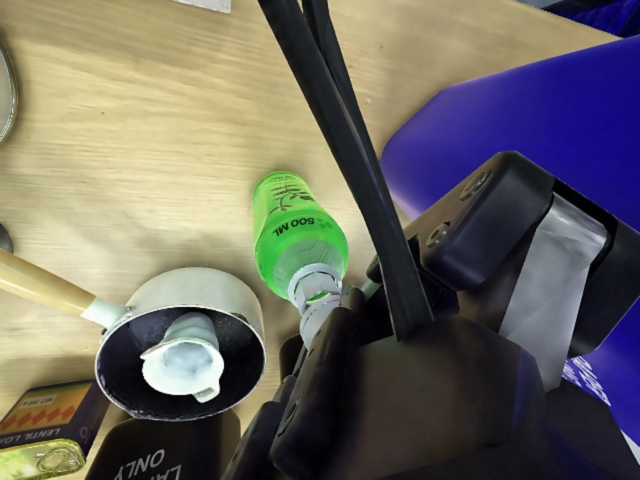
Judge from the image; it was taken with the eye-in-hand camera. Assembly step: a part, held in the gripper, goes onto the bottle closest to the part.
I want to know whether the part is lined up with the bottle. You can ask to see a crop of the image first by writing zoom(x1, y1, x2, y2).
zoom(280, 270, 380, 370)
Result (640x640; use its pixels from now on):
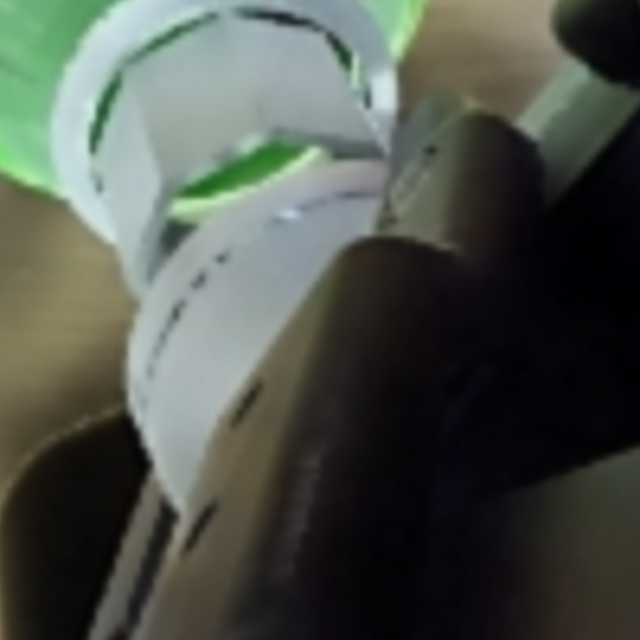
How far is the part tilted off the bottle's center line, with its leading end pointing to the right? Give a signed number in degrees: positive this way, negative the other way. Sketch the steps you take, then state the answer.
Leading end at [308, 330]
10 mm back along its center line: [364, 413]
If it were straight, that would be at [343, 424]
The difference has a component of 23.0 px to the right
At about 14.15 px/mm, that's 23.0 / 14.15 = 1.6 mm
Its rear end leans asin(1.6 / 10) = 9° that way, so its leading end points to the left
So: -9
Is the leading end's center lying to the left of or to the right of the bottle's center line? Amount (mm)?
right, 0.1 mm
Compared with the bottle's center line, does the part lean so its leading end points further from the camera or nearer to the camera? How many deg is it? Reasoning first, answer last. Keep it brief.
Leading end at [308, 330]
10 mm back along its center line: [364, 413]
If it were straight, that would be at [343, 424]
The difference has a component of 0.4 px nearer to the camera
At about 10.32 px/mm, that's 0.4 / 10.32 = 0.0 mm
Its rear end leans asin(0.0 / 10) = 0° that way
So: 0°
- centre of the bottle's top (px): [277, 253]
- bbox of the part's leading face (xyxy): [124, 157, 480, 492]
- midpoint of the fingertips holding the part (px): [398, 350]
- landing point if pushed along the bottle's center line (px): [281, 258]
